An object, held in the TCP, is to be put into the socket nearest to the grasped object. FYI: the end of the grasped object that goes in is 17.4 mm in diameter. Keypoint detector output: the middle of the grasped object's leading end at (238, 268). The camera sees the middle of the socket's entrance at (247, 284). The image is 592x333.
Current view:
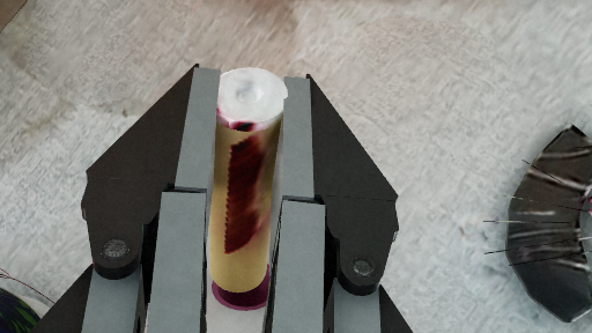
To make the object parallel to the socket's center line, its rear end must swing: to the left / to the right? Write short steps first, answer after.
Leading end at (238, 268)
50 mm back along its center line: (244, 157)
If it were straight, that would be at (230, 122)
The difference has a component of 12.8 px to the right
At about 4.0 px/mm, that's 12.8 / 4.0 = 3.2 mm
Its rear end leans asin(3.2 / 50) = 4° that way, so its leading end points to the left
So: left
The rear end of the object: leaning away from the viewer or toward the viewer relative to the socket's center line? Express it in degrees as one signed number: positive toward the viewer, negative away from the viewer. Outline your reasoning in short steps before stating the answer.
If it were straight, the object would be seen about 48° from end-on
It's seen about 32° from end-on
Its rear end leans 48 - 32 = 16° toward the viewer, so its leading end points away from the viewer
So: 16
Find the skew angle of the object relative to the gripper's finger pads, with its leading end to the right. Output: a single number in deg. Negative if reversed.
2
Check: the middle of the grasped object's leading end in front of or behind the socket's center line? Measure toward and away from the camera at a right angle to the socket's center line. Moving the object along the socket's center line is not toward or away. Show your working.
Leading end at (238, 268), socket at (247, 284)
Gap along the axis ≈ 8.3 mm
Pushed straight in, it lands at (239, 288)
Its miss has a component of 3.3 px toward the viewer
Scale that way ≈ 2.26 px/mm
Offset = 3.3 / 2.26 = 1.5 mm
So: in front
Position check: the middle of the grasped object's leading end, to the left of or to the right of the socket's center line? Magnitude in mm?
2.6 mm left
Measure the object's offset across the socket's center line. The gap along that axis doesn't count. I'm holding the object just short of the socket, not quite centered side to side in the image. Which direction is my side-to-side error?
Leftward.
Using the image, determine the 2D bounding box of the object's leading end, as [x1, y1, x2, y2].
[209, 244, 266, 293]
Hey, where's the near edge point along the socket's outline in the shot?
(248, 306)
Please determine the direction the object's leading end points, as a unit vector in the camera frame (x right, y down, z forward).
[-0.10, 0.66, 0.75]
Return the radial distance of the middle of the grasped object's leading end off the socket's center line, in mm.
3.0
